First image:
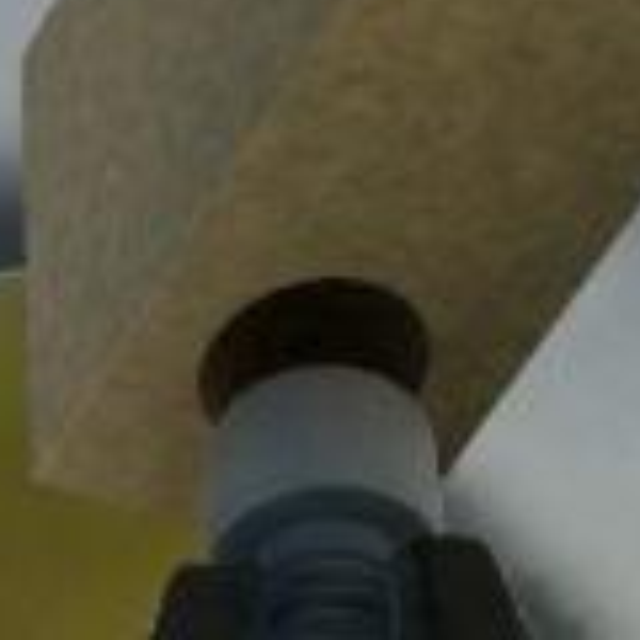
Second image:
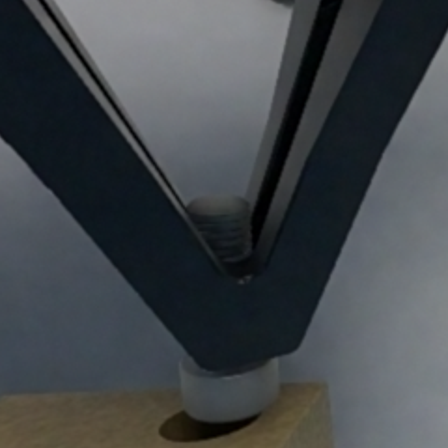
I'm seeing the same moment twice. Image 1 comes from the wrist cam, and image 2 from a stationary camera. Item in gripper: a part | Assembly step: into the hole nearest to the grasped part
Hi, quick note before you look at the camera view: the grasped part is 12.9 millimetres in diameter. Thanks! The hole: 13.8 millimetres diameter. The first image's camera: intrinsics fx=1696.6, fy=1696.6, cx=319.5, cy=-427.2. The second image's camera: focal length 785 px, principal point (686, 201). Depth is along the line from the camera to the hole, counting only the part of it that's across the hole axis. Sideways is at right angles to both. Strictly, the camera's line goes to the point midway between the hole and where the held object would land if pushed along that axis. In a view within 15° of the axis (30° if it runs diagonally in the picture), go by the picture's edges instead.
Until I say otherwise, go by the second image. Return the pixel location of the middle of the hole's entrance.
(212, 419)
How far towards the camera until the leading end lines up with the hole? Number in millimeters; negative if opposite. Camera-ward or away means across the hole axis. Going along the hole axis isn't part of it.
0
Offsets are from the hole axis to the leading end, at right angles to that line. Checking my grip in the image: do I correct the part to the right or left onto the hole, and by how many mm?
Left, 3 mm
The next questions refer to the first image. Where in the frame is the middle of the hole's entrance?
(315, 370)
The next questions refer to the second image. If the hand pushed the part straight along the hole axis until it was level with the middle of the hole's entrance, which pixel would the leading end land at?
(234, 414)
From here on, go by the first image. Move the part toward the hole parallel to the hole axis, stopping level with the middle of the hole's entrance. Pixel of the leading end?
(314, 408)
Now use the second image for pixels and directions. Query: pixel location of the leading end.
(232, 400)
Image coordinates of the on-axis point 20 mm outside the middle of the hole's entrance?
(196, 296)
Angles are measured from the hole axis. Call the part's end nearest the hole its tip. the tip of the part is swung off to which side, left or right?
left
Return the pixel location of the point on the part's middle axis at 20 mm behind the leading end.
(224, 283)
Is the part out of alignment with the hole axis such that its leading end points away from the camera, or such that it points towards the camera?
away
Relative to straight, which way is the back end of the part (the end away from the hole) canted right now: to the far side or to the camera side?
Camera side
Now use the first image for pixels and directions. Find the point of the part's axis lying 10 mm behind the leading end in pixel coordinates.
(328, 606)
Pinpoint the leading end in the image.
(321, 441)
